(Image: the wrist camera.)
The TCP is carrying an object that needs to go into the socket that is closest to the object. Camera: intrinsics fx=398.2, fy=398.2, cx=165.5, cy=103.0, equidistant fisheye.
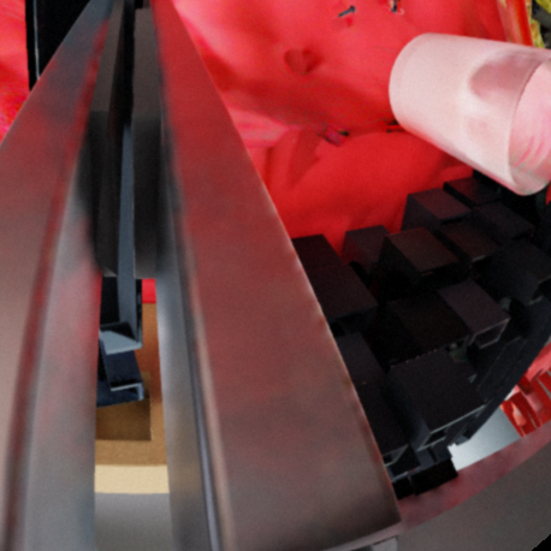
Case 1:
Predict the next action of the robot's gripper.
Tilt the object's back end 4° away from the camera, pivoting on its leading end. Turn it 15° clockwise, as seen from its back end. Shift the object 2 mm right and 7 mm towards the camera. Then push it straight in.
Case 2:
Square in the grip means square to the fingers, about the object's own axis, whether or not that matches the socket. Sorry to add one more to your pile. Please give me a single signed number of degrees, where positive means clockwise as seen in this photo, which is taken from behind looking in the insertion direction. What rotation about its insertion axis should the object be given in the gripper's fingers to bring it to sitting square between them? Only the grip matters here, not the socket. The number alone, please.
14
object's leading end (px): [105, 374]
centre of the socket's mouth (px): [114, 404]
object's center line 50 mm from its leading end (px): [94, 287]
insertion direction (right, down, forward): [-0.02, 0.97, 0.24]
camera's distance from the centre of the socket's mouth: 17.1 cm
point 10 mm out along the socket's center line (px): [112, 390]
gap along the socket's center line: 12 mm
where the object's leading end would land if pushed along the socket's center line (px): [107, 391]
